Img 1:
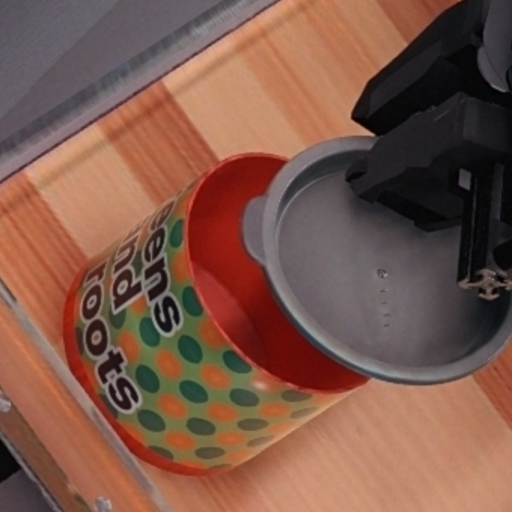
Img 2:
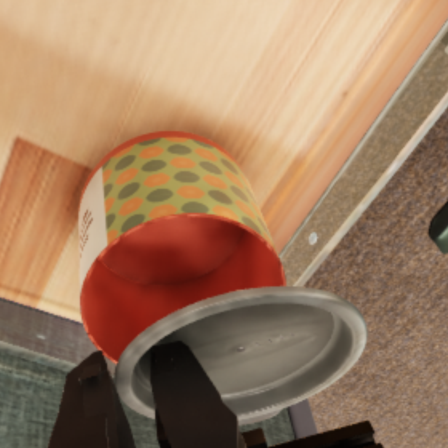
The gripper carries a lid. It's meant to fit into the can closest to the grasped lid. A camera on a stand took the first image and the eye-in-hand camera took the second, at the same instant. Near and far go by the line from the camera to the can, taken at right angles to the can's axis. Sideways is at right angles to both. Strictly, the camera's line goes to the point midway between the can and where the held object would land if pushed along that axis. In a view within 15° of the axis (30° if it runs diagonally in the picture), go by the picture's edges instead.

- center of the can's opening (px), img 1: [293, 271]
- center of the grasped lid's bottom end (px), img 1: [383, 270]
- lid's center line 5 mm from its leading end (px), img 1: [391, 259]
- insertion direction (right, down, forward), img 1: [-0.59, 0.41, 0.70]
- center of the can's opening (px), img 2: [184, 306]
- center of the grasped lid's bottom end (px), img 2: [236, 348]
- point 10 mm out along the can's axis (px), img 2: [189, 327]
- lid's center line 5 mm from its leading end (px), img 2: [240, 364]
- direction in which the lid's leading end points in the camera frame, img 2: [-0.17, -0.87, 0.46]
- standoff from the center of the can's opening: 28.8 mm
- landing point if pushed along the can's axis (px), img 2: [218, 283]
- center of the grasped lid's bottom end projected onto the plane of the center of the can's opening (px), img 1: [310, 320]

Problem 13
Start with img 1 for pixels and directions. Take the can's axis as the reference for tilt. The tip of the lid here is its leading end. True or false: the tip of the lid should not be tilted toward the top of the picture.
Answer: False

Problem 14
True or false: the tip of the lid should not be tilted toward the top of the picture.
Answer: False

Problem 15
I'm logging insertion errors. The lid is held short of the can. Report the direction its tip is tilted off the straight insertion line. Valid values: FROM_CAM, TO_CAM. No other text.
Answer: FROM_CAM

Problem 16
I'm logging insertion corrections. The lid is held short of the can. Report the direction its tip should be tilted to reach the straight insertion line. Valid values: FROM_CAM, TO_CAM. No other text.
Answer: TO_CAM

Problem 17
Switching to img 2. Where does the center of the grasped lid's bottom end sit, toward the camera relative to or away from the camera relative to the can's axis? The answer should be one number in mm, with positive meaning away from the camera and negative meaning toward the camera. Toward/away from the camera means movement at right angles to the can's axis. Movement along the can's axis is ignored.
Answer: -5.4

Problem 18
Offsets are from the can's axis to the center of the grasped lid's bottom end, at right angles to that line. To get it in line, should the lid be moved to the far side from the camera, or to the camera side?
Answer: To the far side from the camera, 5.4 mm.
